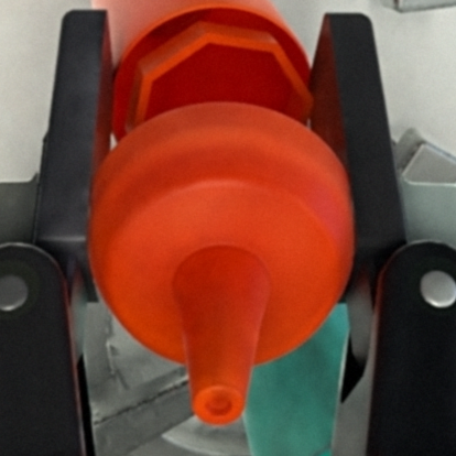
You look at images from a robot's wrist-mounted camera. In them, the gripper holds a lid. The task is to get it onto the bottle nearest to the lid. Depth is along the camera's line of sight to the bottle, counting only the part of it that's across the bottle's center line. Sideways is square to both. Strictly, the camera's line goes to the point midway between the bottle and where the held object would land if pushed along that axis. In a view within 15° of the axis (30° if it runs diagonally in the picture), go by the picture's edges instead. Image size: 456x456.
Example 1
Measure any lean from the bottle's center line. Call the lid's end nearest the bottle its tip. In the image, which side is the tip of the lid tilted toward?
Right

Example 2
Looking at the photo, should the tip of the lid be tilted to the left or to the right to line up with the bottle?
To the left.
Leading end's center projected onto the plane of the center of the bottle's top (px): (189, 151)
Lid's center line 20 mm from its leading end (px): (226, 318)
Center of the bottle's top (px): (223, 122)
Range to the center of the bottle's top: 12.7 cm
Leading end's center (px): (220, 222)
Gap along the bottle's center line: 22 mm
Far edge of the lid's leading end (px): (270, 321)

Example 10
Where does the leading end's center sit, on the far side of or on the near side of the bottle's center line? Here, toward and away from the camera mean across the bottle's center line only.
Far side

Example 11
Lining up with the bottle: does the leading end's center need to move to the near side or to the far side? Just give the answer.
Near side
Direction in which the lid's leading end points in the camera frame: [-0.02, -0.42, 0.91]
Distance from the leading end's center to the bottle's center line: 7 mm
